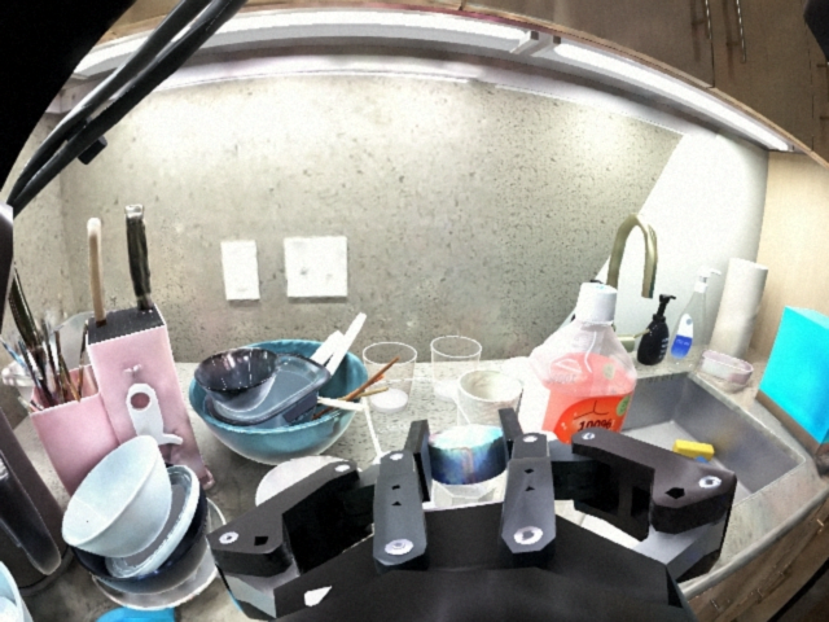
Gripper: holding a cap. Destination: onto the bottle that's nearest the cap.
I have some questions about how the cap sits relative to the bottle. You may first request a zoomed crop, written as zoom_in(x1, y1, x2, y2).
zoom_in(390, 410, 530, 550)
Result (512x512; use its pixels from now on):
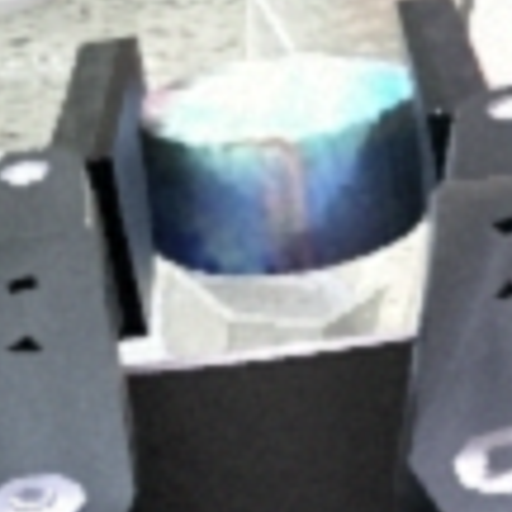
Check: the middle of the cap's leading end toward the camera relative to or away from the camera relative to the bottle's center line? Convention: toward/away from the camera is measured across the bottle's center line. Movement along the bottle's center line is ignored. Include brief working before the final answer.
Lower end at (288, 218), bottle at (278, 248)
Gap along the axis ≈ 8.2 mm
Pushed straight on, it lands at (279, 267)
Its miss has a component of 18.9 px toward the camera
Scale that way ≈ 5.57 px/mm
Offset = 18.9 / 5.57 = 3.4 mm
Final answer: Toward
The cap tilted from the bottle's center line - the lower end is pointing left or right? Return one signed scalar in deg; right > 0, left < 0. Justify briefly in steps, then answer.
Lower end at (288, 218)
10 mm back along its center line: (278, 140)
If it were straight, that would be at (298, 155)
The difference has a component of 21.5 px left
At about 8.72 px/mm, that's 21.5 / 8.72 = 2.5 mm
Its top leans asin(2.5 / 10) = 14° that way, so its lower end points right
Final answer: +14
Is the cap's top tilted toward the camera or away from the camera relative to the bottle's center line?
Away
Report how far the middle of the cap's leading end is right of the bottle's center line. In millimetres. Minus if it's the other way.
+0.6
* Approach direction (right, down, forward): [-0.04, 0.94, 0.33]
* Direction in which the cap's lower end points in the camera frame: [0.14, 0.99, -0.04]
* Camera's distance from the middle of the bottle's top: 17.7 cm
